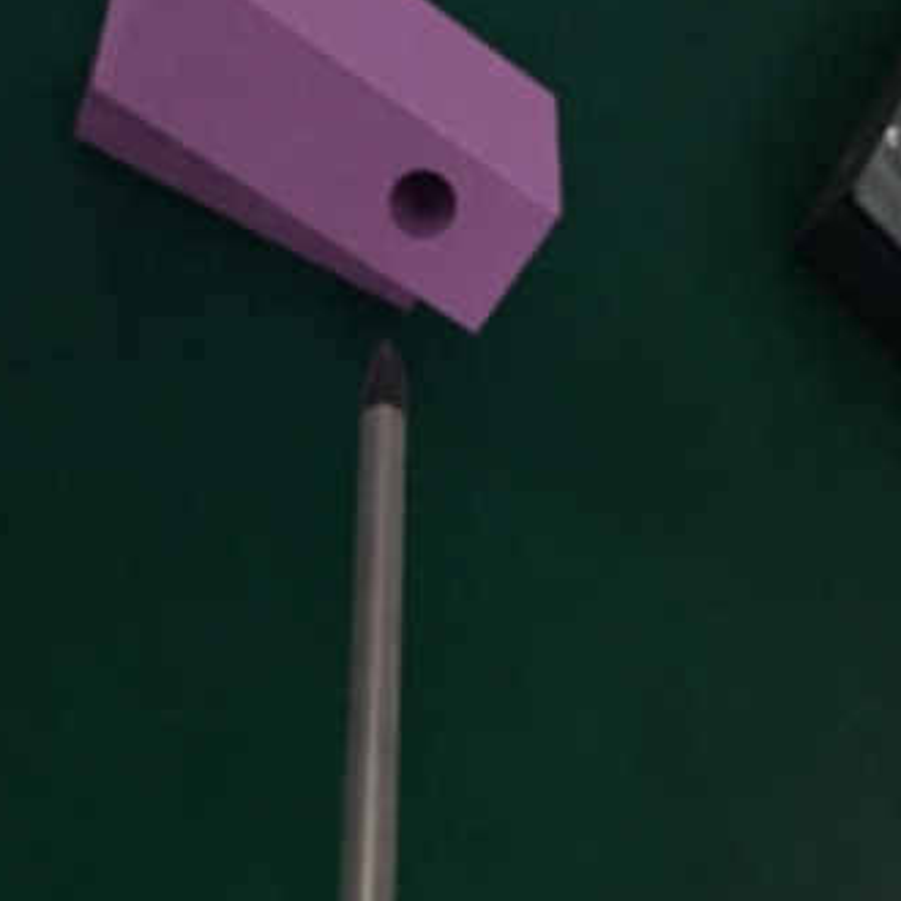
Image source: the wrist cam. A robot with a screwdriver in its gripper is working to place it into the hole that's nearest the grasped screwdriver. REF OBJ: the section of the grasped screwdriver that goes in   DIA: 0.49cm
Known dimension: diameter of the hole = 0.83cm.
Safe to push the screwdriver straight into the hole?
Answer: Not yet. Move the screwdriver 0.004 m right. Then slide it straight in.
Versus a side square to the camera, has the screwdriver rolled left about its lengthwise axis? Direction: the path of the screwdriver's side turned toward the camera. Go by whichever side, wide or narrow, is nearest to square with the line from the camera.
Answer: no
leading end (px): (385, 345)
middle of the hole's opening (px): (422, 204)
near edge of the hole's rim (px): (424, 168)
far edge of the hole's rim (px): (421, 239)
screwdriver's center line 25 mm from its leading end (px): (379, 490)
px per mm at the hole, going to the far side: 8.5
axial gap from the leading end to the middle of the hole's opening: 0.029 m
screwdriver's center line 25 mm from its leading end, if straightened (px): (379, 487)
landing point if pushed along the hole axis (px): (391, 204)
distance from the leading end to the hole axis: 0.004 m
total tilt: 1°
